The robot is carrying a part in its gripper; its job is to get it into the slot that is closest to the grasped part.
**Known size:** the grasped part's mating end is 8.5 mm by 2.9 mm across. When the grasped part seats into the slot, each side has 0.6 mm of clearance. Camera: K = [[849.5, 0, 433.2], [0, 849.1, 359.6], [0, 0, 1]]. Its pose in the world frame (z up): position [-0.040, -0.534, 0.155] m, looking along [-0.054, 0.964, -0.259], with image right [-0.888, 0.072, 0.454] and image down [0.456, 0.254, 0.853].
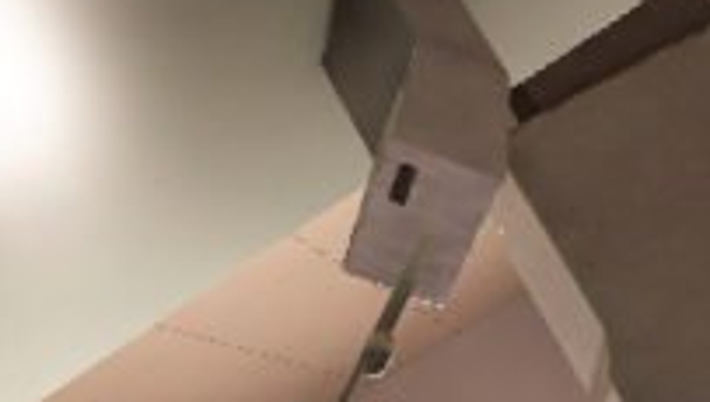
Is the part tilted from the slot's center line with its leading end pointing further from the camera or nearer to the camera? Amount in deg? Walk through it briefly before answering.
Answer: If it were straight, the part would be seen about 33° from end-on
It's seen about 30° from end-on
Its rear end leans 33 - 30 = 3° nearer to the camera, so its leading end points further from the camera
=> Further, 3°
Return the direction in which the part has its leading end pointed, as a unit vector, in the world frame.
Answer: [-0.50, 0.64, -0.59]
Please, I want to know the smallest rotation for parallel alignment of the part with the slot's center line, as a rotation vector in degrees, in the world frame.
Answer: [-7, -6, -1]
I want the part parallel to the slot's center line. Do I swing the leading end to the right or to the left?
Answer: Left
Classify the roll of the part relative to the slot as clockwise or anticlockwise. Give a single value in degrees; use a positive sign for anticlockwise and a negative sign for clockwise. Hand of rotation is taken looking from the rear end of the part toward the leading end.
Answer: -1
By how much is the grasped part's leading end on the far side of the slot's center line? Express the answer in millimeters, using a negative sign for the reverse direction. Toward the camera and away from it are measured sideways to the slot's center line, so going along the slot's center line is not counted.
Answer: 1.8
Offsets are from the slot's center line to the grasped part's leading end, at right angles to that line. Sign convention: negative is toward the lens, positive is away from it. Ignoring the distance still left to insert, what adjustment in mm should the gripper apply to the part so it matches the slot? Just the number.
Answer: -1.8
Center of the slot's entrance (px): (402, 184)
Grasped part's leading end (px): (429, 238)
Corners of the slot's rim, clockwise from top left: (401, 161), (419, 168), (404, 206), (386, 199)
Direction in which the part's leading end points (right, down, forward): [0.22, -0.57, 0.79]
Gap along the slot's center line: 16.1 mm
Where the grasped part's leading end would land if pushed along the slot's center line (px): (435, 198)
